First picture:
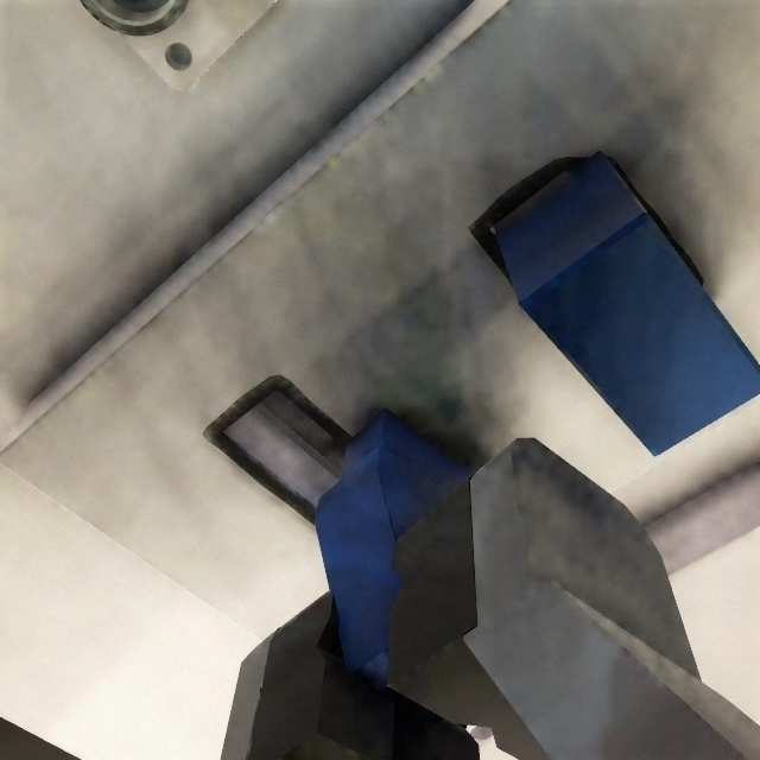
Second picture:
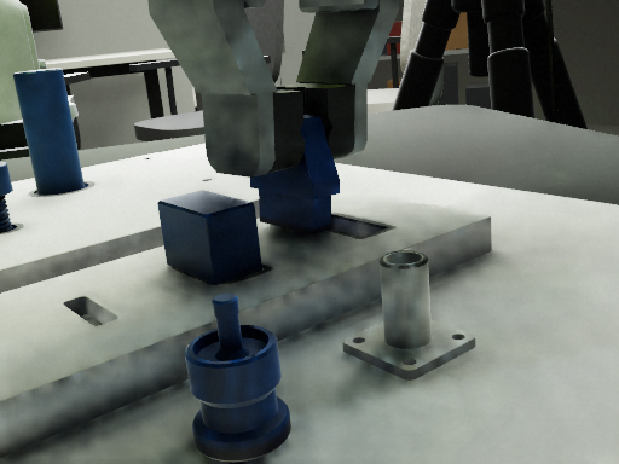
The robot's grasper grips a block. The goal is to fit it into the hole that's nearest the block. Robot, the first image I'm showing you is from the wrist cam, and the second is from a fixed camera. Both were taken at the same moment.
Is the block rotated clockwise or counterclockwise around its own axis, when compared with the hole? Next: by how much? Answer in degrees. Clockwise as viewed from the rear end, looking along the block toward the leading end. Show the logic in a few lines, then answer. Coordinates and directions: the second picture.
Across its leading end, its midline runs from [268, 219] to [322, 231]
Matched to the hole, that would run from [272, 218] to [318, 233]
So it's rolled about 9° counterclockwise
So: Counterclockwise, 9°

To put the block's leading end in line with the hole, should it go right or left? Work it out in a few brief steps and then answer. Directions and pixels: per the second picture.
Leading end at [294, 225], hole at [346, 224]
Gap along the axis ≈ 1.0 mm
Pushed straight in, it lands at [295, 229]
Its miss has a component of 51.2 px left
Scale that way ≈ 4.09 px/mm
Offset = 51.2 / 4.09 = 12.5 mm
So: Right

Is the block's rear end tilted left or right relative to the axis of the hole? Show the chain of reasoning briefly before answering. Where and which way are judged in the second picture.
Leading end at [294, 225]
10 mm back along its center line: [294, 185]
If it were straight, that would be at [290, 185]
The difference has a component of 3.3 px right
At about 4.16 px/mm, that's 3.3 / 4.16 = 0.8 mm
Its rear end leans asin(0.8 / 10) = 5° that way, so its leading end points left
So: Right

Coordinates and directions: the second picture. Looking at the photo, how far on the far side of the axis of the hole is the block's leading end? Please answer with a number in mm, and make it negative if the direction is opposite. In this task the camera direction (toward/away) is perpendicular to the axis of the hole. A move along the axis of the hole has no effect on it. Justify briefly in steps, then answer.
The second picture: leading end at [294, 225], hole at [346, 224]
The first picture: leading end at [429, 470], hole at [315, 468]
Let g be the gap along the axis, d the offset away from the second picture's camera, and s the offset to the right in the second picture
s ≈ -12.5 mm
In the second picture it looks 0.9 mm out along the axis: 0.96 g + 0.28 d + 0.01 s = 0.9
In the first picture it looks -0.6 mm out along the axis: 0.64 g + 0.76 d + 0.12 s = -0.6
Solving: g = 1.0 mm, d = 0.4 mm
So: 0.4

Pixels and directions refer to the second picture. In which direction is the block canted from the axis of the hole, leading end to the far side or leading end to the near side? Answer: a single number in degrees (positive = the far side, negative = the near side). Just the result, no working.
-1

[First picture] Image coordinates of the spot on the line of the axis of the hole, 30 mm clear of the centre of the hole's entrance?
[298, 708]

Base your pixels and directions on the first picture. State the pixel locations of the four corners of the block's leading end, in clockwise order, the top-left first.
[346, 442], [385, 407], [510, 497], [470, 528]

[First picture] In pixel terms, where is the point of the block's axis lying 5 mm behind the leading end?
[429, 502]

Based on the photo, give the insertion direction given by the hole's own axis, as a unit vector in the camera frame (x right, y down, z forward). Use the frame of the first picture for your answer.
[-0.02, -0.55, 0.84]

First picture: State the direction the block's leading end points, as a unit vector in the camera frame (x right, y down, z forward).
[0.06, -0.56, 0.82]

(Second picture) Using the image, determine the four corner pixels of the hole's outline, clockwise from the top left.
[305, 222], [332, 214], [389, 227], [361, 236]

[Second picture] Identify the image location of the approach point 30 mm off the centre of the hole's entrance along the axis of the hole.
[336, 101]

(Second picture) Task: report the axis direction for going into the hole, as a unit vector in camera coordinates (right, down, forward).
[0.09, 0.95, 0.29]

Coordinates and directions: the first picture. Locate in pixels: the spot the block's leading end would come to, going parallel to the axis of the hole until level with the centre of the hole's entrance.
[429, 465]

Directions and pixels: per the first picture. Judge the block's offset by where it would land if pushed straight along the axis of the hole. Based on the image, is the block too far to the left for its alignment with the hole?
No

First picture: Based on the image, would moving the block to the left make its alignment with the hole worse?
No
